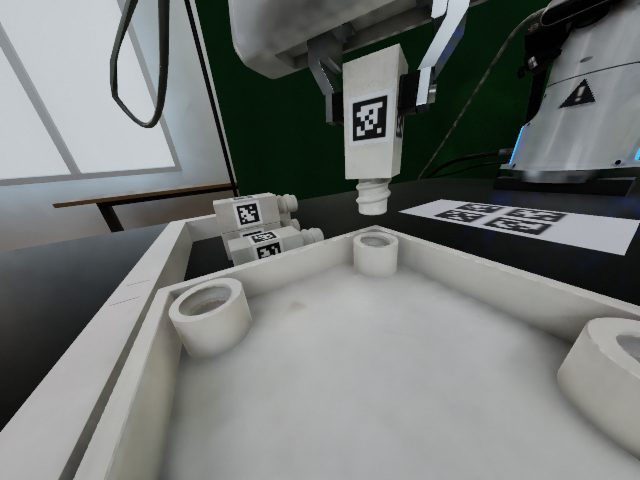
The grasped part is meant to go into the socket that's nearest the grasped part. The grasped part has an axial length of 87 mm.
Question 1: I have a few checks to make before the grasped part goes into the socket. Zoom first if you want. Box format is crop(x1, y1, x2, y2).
crop(240, 60, 460, 280)
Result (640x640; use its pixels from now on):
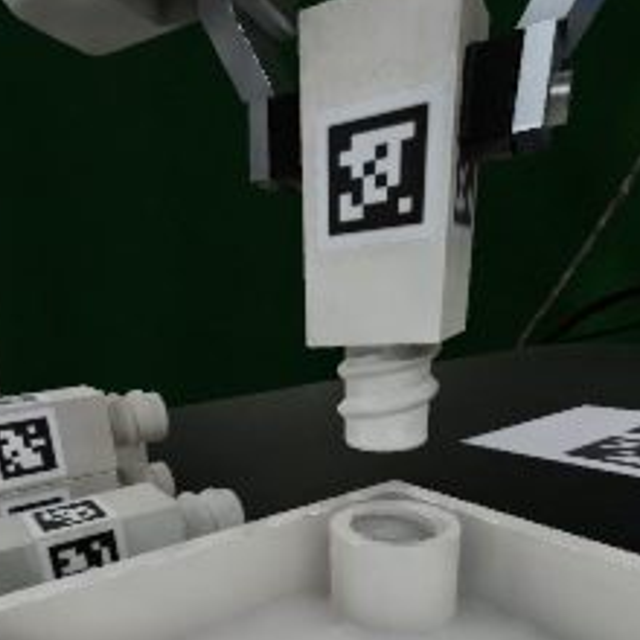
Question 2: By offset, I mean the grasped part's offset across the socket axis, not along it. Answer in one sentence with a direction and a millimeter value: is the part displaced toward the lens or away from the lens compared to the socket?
It is displaced 9.1 mm away from the lens.
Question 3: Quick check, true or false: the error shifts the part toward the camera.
False
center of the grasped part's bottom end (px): x=385, y=442
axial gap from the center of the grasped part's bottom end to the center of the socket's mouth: 18.9 mm
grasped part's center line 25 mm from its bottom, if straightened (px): x=387, y=341
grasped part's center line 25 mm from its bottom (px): x=388, y=341
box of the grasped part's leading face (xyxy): [345, 433, 426, 453]
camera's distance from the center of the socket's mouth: 14.6 cm
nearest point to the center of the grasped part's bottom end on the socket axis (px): x=397, y=451
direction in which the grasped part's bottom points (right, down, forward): [0.08, 0.92, 0.38]
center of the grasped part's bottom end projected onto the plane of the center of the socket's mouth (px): x=383, y=510
